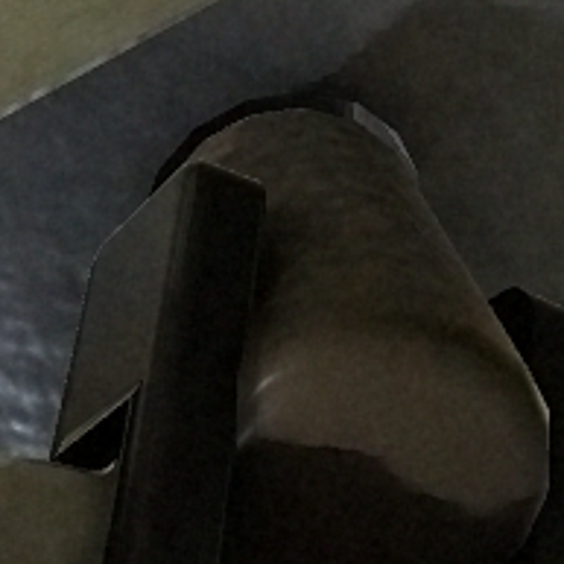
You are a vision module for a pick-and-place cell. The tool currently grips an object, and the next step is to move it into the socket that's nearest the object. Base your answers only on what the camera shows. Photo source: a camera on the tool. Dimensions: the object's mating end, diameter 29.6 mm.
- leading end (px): (282, 218)
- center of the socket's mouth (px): (285, 223)
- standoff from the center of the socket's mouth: 1.9 mm
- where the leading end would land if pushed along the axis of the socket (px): (279, 210)
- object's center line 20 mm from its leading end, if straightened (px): (328, 317)

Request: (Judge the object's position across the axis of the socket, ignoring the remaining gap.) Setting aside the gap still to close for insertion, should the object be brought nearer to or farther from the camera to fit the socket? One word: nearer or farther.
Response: farther

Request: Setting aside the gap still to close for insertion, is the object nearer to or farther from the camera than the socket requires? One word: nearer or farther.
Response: nearer

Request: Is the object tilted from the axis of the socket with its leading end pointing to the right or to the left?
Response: right

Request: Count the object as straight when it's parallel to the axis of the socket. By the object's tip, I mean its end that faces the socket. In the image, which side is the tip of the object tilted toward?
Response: Right

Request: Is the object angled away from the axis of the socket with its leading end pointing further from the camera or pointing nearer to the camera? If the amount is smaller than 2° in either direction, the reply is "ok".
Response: further
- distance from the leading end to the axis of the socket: 1.9 mm
